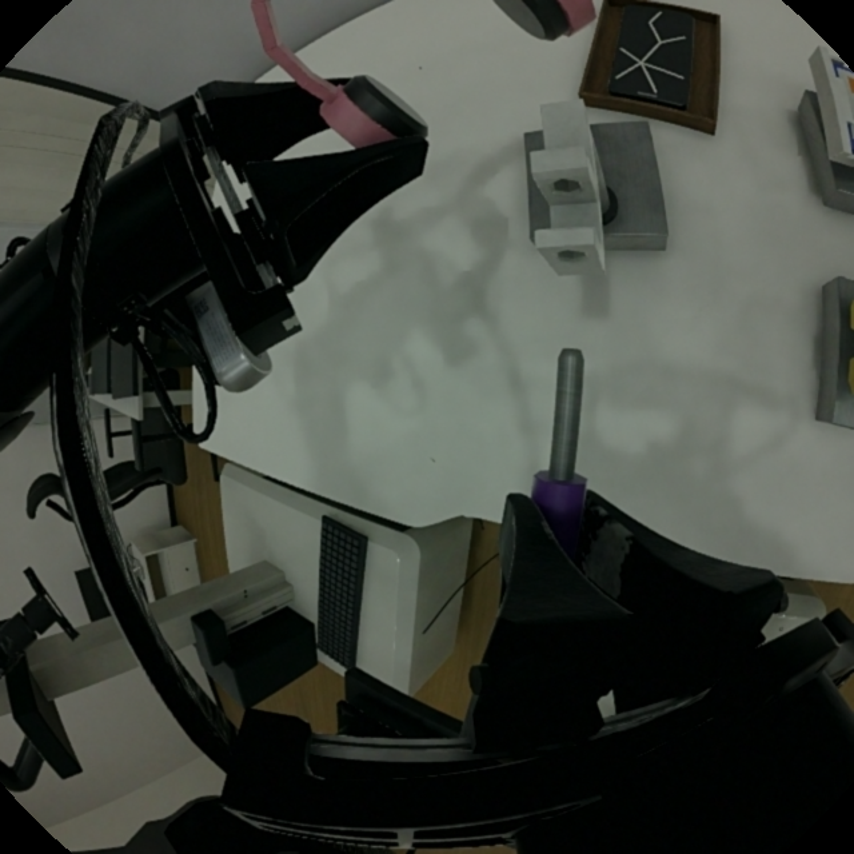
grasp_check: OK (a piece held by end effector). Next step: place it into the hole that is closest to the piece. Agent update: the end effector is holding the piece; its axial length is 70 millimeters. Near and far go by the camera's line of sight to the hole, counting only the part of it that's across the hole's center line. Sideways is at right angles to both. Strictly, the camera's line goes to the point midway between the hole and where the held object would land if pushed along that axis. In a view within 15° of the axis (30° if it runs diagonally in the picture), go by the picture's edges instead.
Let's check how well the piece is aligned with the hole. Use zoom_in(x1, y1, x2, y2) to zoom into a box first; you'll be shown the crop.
zoom_in(430, 200, 710, 480)
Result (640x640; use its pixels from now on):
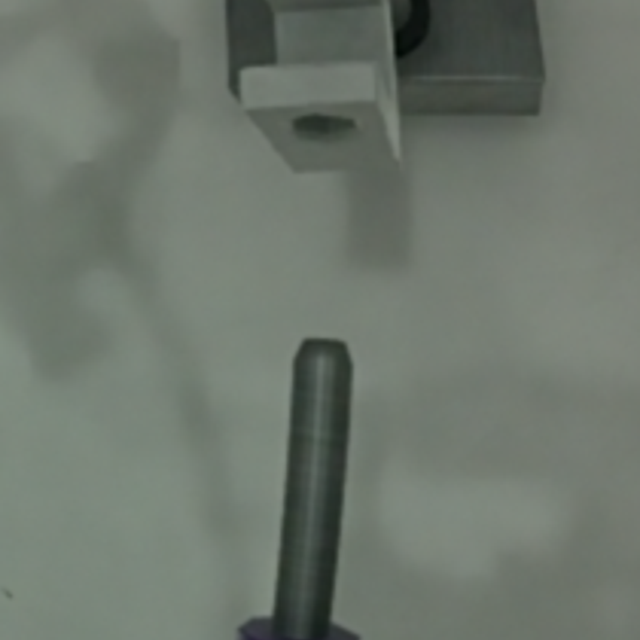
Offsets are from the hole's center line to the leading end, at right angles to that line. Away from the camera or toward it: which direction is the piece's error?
Toward the camera.
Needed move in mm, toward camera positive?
-5.5 mm
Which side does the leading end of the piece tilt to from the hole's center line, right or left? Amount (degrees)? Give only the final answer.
1° right
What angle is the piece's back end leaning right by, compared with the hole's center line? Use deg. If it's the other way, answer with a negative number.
-1
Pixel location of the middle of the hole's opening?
[321, 128]
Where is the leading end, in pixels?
[324, 339]
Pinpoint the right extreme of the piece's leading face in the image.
[350, 341]
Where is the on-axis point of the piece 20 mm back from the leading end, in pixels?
[314, 495]
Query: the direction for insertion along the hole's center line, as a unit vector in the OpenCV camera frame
[0.03, -0.99, -0.13]
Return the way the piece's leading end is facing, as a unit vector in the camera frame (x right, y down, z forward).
[0.04, -0.99, -0.16]
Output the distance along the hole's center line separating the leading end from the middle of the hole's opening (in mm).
29.9
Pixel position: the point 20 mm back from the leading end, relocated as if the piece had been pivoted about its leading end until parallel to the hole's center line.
[317, 496]
